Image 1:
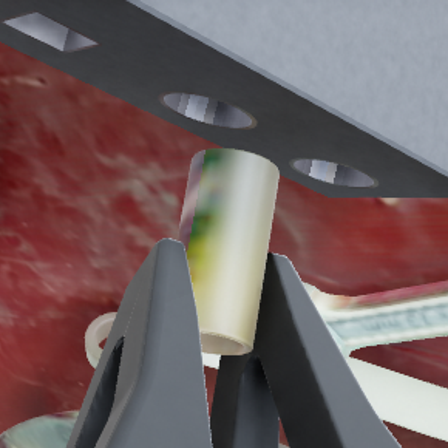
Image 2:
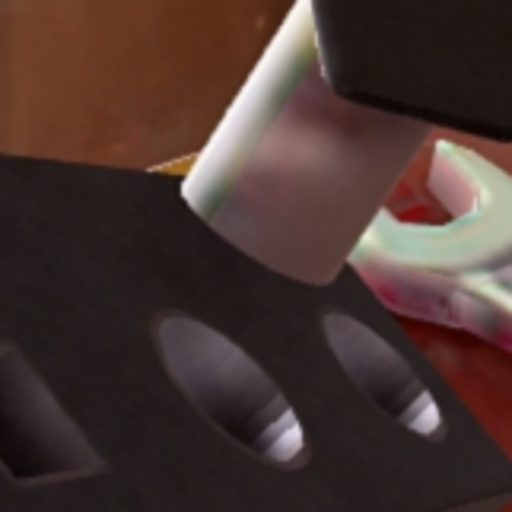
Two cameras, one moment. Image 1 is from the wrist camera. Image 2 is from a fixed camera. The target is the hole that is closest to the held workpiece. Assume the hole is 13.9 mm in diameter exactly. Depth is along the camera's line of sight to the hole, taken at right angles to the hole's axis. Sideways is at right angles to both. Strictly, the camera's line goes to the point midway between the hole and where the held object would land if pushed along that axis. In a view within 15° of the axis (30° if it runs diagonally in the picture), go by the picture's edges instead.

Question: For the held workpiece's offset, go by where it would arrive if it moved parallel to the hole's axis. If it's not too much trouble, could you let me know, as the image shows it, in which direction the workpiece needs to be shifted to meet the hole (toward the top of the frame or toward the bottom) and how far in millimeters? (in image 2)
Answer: Toward the bottom of the frame, 7 mm
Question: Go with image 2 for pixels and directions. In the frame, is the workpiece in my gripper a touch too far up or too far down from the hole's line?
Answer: up
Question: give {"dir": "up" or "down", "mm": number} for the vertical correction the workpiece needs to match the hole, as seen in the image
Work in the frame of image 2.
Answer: {"dir": "down", "mm": 7}
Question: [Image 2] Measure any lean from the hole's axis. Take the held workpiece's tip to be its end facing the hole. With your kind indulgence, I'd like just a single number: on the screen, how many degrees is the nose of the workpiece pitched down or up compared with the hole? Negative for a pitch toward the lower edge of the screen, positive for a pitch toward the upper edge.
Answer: -11.2°
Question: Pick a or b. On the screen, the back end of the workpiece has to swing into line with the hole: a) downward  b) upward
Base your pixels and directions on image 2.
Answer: a
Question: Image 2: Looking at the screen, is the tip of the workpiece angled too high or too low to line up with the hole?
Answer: Too low
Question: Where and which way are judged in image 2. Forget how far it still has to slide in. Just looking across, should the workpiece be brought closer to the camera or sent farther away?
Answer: closer
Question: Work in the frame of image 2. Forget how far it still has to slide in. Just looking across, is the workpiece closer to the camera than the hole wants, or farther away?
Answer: farther away
